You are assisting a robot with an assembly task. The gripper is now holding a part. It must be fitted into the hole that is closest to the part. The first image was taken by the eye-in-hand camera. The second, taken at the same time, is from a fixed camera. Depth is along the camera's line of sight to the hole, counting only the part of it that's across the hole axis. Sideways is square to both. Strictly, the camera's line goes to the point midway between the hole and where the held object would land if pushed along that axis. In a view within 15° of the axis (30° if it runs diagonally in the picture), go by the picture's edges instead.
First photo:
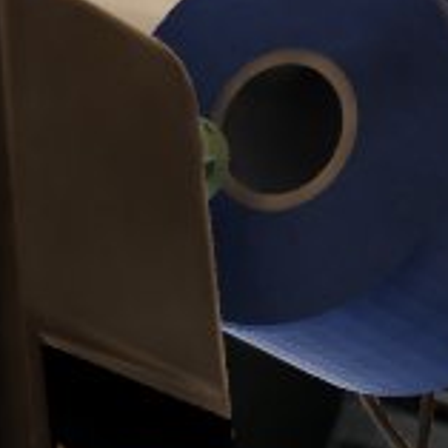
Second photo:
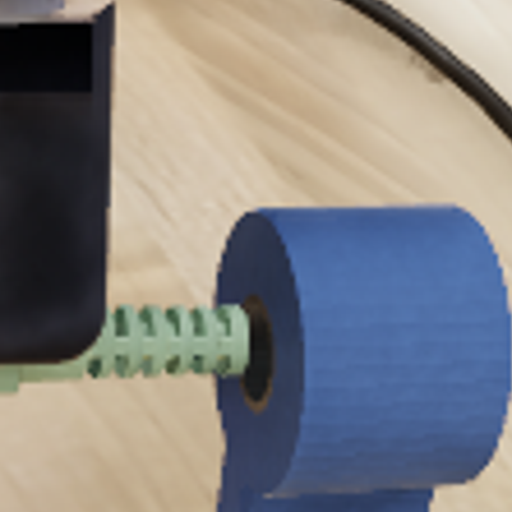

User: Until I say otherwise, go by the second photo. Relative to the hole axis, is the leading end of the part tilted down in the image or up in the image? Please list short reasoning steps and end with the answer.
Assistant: Leading end at [238, 340]
10 mm back along its center line: [122, 341]
If it were straight, that would be at [121, 345]
The difference has a component of 3.6 px up in the image
At about 12.33 px/mm, that's 3.6 / 12.33 = 0.3 mm
Its tail end leans asin(0.3 / 10) = 2° that way, so its leading end points down in the image
Answer: Down
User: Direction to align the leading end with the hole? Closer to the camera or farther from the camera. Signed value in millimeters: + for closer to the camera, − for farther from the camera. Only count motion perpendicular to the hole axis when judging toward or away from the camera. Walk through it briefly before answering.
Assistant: The second photo: leading end at [238, 340], hole at [254, 353]
The first photo: leading end at [189, 164], hole at [280, 128]
Let g be the gap along the axis, d the offset away from the second photo's camera, and s the offset downward in the second photo
s ≈ -1.1 mm
In the second photo it looks 1.3 mm out along the axis: 0.95 g + 0.32 d = 1.3
In the first photo it looks 4.8 mm across the axis (down is positive): -0.81 d - 0.58 s = 4.8
Solving: g = 3.1 mm, d = -5.1 mm
Answer: -5.1
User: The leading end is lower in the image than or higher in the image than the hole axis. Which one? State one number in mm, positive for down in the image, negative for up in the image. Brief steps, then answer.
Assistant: Leading end at [238, 340], hole at [254, 353]
Gap along the axis ≈ 3.2 mm
Pushed straight in, it lands at [274, 339]
Its miss has a component of 13.5 px up in the image
Scale that way ≈ 11.85 px/mm
Offset = 13.5 / 11.85 = 1.1 mm
Answer: -1.1
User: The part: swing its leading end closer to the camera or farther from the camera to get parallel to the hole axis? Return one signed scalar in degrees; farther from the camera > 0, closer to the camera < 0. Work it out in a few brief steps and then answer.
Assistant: If it were straight, the part would be seen about 72° from end-on
It's seen about 70° from end-on
Its tail end leans 72 - 70 = 2° closer to the camera, so its leading end points farther from the camera
Answer: -2
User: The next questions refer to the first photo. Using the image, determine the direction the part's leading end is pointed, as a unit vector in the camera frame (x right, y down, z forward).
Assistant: [0.55, 0.33, 0.77]
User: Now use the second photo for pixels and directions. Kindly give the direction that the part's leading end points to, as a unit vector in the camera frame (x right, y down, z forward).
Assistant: [0.95, -0.02, 0.30]
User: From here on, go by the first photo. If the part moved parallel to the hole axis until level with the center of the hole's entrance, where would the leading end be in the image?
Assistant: [214, 179]
